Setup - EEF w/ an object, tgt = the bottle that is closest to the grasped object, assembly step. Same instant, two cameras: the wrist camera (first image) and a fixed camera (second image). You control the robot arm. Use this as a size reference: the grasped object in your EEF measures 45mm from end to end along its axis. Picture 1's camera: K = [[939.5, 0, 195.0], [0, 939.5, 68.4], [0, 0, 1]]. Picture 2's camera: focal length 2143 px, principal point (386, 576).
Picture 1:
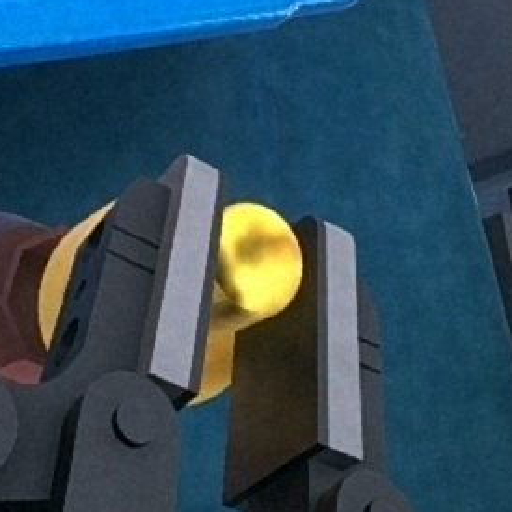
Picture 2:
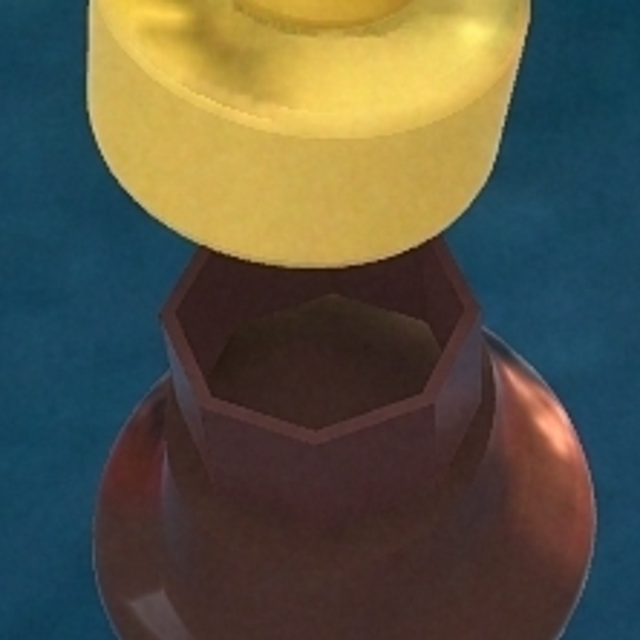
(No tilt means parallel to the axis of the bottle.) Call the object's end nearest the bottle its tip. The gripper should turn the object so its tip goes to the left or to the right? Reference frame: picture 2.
So the tip goes to the right.
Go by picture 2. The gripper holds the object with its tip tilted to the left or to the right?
The tip is tilted to the left.
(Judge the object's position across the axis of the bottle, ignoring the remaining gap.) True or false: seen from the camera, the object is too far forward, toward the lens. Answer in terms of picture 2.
False
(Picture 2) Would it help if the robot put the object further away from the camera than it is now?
No
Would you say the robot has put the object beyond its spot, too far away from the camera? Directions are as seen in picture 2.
Yes
